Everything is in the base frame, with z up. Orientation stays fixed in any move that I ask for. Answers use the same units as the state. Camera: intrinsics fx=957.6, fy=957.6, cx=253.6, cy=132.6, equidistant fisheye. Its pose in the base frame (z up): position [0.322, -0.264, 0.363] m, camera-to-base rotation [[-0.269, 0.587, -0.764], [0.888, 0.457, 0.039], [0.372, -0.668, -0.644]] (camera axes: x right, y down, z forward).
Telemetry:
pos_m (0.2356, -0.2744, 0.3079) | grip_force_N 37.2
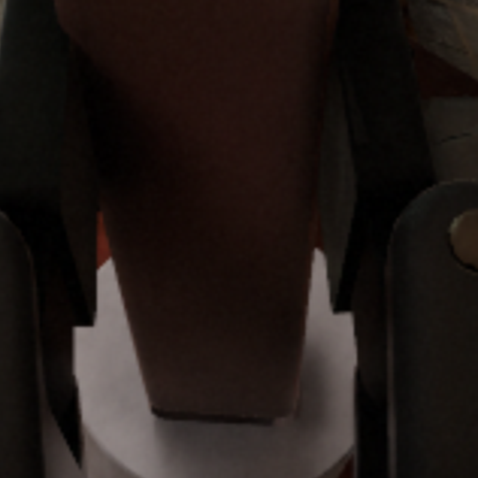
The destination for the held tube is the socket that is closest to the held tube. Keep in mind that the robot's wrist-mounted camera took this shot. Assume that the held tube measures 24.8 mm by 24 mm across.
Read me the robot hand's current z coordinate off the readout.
0.3079 m
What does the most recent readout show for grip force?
37.2 N
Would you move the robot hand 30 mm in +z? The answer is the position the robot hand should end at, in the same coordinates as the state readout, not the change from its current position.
(0.2356, -0.2744, 0.3379)
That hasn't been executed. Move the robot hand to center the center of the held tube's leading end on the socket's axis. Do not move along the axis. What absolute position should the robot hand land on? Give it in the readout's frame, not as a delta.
(0.2356, -0.2743, 0.3079)
